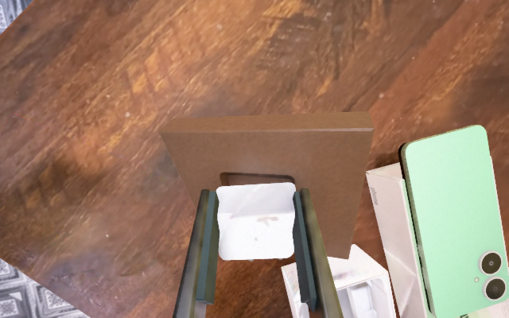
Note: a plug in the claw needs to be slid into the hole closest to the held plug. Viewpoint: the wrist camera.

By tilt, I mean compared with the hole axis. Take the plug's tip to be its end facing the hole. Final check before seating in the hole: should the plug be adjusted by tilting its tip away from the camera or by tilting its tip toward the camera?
It should be adjusted by tilting its tip 3° toward the camera.
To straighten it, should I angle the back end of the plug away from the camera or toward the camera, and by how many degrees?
Away from the camera, 3 degrees
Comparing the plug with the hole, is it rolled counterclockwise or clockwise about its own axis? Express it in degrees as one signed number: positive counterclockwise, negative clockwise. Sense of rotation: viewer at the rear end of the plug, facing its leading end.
-4
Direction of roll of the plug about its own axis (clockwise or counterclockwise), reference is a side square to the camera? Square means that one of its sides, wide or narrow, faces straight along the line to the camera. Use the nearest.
Counterclockwise
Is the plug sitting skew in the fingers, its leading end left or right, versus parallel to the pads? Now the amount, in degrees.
1° right
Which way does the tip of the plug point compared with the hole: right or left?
Left
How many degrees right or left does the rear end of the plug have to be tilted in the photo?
14° left.
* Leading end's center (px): (255, 207)
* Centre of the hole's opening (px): (257, 200)
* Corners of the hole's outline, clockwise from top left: (214, 171), (293, 175), (297, 226), (230, 218)
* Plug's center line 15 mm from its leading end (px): (255, 228)
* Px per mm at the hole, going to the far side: 1.0
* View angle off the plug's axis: 51°
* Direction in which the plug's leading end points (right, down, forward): [0.01, -0.61, 0.79]
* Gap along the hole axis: 8 mm
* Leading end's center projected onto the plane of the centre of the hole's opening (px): (258, 197)
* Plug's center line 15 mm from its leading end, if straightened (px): (249, 228)
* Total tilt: 14°
